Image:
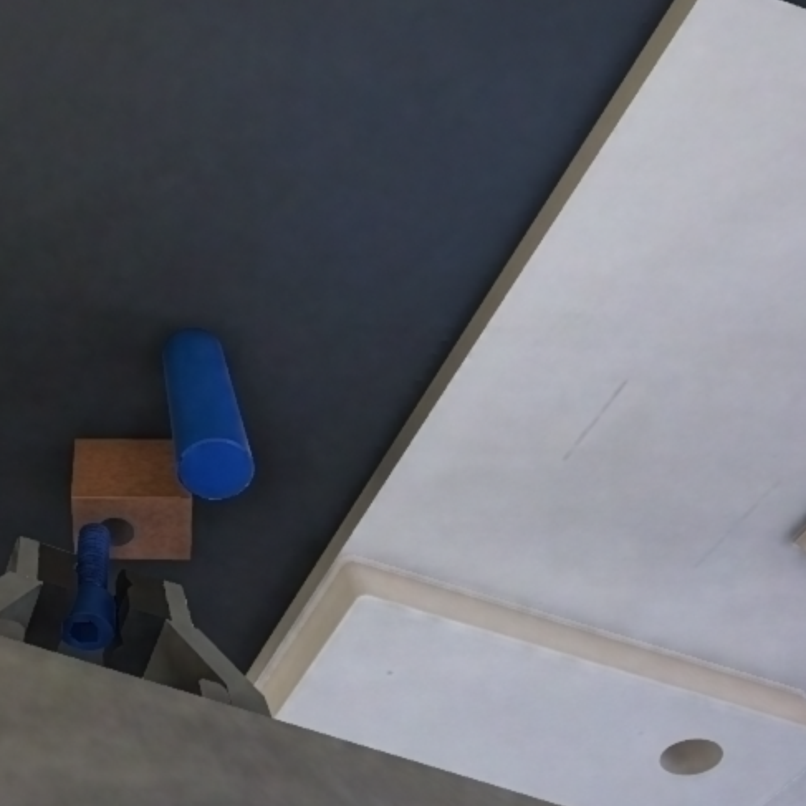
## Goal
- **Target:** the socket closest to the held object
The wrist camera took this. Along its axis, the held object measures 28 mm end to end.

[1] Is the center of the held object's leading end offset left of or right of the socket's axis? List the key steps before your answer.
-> Leading end at [94, 534], socket at [115, 532]
Gap along the axis ≈ 6.8 mm
Pushed straight in, it lands at [95, 515]
Its miss has a component of 20.3 px left
Scale that way ≈ 3.74 px/mm
Offset = 20.3 / 3.74 = 5.4 mm
Final answer: Left
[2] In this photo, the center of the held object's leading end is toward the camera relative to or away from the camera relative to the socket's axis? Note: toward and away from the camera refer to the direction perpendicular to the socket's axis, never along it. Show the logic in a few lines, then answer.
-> Leading end at [94, 534], socket at [115, 532]
Gap along the axis ≈ 6.8 mm
Pushed straight in, it lands at [95, 515]
Its miss has a component of 15.5 px toward the camera
Scale that way ≈ 2.89 px/mm
Offset = 15.5 / 2.89 = 5.4 mm
Final answer: Toward
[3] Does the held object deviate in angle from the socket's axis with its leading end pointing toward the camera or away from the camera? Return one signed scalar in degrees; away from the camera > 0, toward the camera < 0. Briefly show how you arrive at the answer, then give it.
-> Leading end at [94, 534]
20 mm back along its center line: [90, 601]
If it were straight, that would be at [93, 597]
The difference has a component of 4.2 px away from the camera
At about 3.14 px/mm, that's 4.2 / 3.14 = 1.3 mm
Its rear end leans asin(1.3 / 20) = 4° that way, so its leading end points toward the camera
Final answer: -4
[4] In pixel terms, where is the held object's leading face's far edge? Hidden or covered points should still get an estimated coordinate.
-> [94, 545]
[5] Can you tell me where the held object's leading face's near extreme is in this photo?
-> [94, 522]
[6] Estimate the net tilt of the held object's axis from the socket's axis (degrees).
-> 4 degrees
